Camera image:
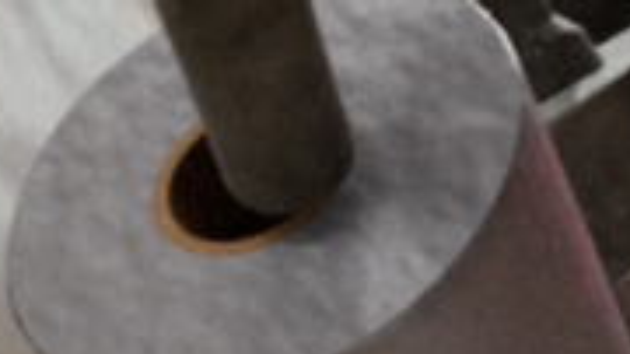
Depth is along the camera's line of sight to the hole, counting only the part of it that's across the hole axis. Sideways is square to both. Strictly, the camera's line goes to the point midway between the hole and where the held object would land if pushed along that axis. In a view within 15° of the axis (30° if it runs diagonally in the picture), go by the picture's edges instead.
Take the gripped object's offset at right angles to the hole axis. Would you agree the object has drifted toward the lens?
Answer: Yes

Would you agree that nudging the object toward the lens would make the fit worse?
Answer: Yes

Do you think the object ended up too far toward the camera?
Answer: Yes

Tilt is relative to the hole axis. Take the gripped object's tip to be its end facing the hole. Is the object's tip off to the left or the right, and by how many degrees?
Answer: The left, 7°

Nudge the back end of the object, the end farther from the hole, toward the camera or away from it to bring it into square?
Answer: Away from it

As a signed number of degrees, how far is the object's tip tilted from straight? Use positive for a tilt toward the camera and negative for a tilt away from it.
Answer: -5°

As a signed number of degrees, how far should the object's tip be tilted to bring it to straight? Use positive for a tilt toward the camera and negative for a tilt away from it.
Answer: +5°

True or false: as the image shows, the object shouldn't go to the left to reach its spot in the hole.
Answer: False

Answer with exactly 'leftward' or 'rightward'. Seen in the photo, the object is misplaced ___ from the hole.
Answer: rightward

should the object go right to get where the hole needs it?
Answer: no
